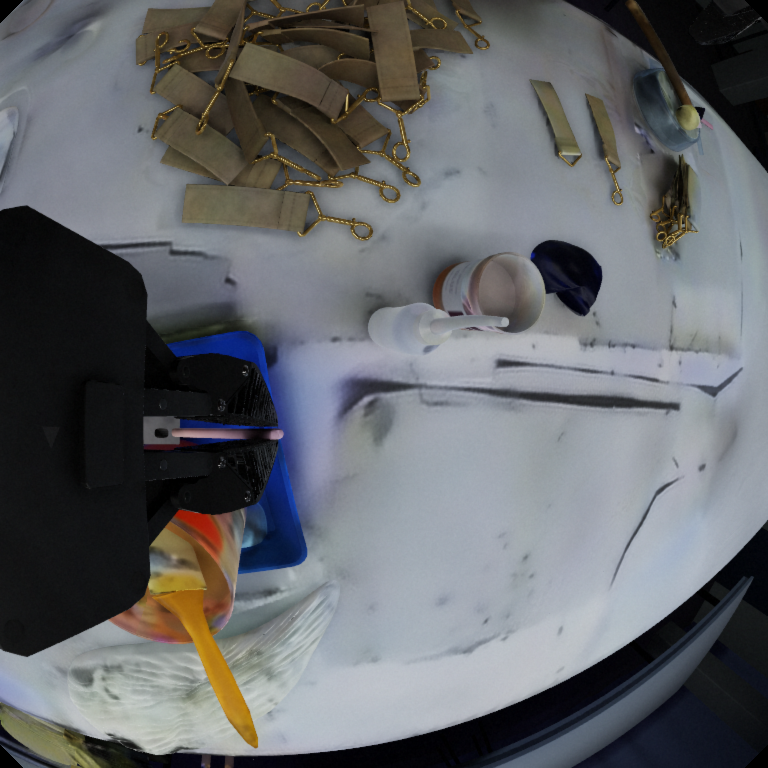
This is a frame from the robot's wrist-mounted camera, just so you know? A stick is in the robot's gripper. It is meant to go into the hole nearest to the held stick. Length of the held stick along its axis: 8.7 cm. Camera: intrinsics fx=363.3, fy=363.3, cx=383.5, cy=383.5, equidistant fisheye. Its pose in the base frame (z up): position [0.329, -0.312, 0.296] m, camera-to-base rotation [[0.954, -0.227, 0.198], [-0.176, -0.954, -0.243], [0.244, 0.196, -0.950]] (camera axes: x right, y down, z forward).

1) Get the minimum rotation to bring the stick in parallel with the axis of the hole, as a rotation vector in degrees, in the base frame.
[1, 2, -2]
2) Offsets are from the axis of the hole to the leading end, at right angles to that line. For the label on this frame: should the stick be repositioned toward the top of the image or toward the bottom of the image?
Bottom
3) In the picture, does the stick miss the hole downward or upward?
It misses upward in the picture.
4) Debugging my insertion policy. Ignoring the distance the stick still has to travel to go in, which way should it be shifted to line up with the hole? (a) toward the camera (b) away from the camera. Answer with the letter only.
a
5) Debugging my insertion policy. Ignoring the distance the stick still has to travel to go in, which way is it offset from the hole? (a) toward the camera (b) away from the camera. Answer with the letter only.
b
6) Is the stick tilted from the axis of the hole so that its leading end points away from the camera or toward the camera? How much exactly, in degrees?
Away, 3°
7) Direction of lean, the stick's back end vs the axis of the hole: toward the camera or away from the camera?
Toward
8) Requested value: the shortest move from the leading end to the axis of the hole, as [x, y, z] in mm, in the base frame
[-1.2, -0.2, 2.1]
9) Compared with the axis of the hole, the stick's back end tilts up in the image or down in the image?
Up
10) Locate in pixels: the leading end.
(177, 432)
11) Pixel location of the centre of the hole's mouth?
(161, 433)
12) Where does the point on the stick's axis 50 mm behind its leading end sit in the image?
(228, 433)
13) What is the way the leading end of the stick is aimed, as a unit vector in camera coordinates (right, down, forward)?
[-0.94, 0.07, 0.34]
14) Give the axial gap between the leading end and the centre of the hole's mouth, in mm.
14.6 mm
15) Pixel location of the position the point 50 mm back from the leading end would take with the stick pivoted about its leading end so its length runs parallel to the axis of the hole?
(231, 436)
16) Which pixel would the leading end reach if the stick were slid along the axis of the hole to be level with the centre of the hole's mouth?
(163, 431)
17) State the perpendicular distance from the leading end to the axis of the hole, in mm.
2.5 mm
